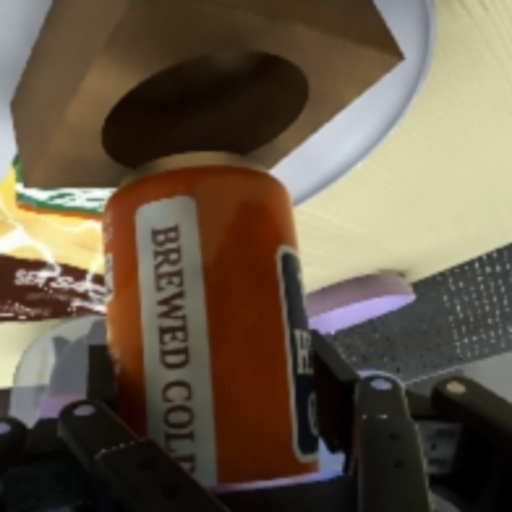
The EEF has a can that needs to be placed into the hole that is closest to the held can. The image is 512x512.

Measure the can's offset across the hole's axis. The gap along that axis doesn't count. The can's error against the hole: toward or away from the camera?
Away
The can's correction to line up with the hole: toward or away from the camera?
Toward
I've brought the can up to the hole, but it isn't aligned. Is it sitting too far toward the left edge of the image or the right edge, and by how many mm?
The left edge, 9 mm
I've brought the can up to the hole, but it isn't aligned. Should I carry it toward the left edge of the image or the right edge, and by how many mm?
The right edge, 9 mm
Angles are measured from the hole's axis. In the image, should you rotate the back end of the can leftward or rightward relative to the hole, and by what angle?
Rightward, 9°
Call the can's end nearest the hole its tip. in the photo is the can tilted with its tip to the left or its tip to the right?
right
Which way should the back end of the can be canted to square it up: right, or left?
It should be canted right.
